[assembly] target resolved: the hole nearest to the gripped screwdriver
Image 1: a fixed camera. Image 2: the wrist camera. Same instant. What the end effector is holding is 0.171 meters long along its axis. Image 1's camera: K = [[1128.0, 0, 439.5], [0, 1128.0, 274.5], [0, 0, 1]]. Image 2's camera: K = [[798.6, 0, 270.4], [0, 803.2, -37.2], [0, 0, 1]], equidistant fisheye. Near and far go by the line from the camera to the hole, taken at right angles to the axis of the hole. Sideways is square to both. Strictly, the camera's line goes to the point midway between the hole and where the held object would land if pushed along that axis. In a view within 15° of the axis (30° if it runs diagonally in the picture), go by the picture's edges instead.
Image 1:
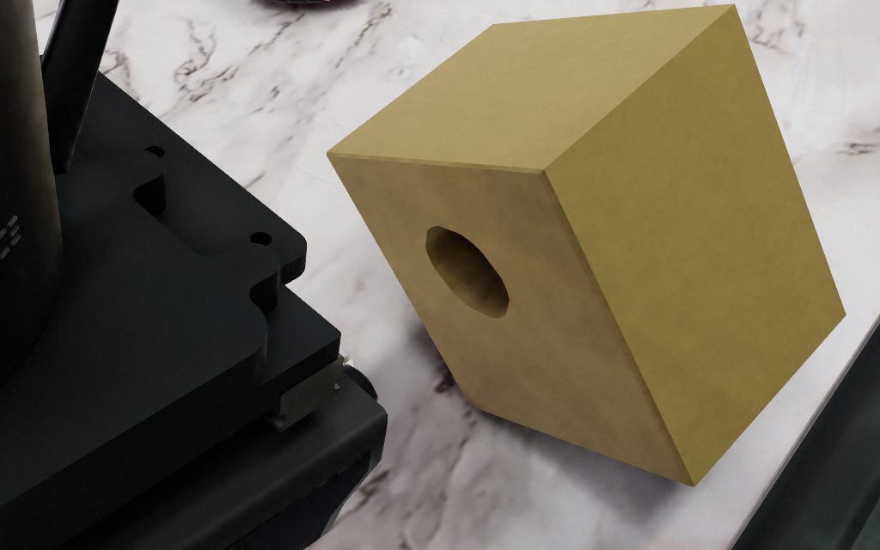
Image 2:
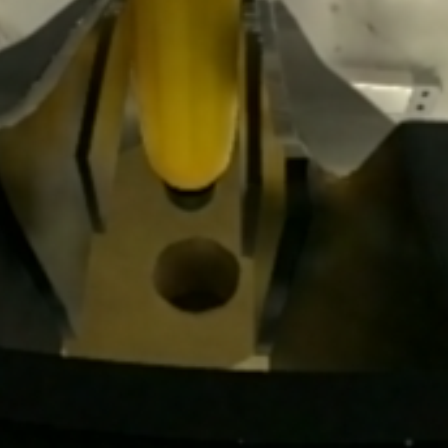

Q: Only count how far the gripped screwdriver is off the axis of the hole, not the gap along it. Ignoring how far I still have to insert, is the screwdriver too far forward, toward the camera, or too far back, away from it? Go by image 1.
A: It's too far back.

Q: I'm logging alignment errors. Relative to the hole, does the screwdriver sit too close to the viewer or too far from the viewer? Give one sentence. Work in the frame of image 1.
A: It sits too far from the viewer.

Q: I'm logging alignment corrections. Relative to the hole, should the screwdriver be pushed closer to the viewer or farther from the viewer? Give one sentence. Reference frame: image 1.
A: It should be pushed closer to the viewer.

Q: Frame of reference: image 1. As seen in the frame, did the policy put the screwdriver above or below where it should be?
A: Below
